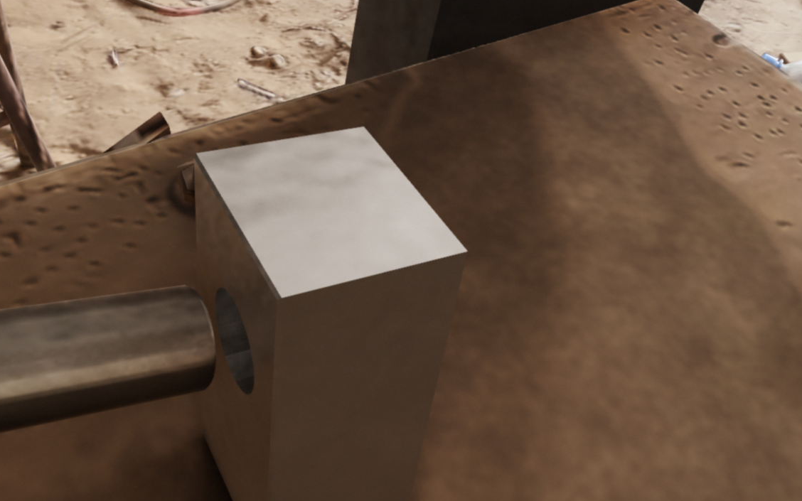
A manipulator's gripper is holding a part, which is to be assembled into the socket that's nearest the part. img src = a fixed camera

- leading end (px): (195, 337)
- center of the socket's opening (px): (233, 341)
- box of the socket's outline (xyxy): [215, 287, 254, 394]
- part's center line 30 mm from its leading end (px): (21, 367)
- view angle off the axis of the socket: 76°
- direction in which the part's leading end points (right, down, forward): [0.80, -0.12, 0.59]
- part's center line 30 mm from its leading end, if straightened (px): (22, 382)
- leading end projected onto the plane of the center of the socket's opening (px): (229, 328)
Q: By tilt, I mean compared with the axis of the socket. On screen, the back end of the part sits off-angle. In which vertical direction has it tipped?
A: Up
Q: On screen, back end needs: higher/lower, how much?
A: Lower, 5°
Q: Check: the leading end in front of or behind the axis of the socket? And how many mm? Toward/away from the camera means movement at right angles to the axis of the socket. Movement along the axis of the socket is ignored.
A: behind, 0.7 mm
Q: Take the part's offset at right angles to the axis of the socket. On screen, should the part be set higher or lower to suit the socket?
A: lower
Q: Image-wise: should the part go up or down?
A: Down
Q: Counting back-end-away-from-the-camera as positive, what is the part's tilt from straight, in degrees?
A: -8 degrees
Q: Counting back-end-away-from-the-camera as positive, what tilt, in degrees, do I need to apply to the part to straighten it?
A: 8 degrees
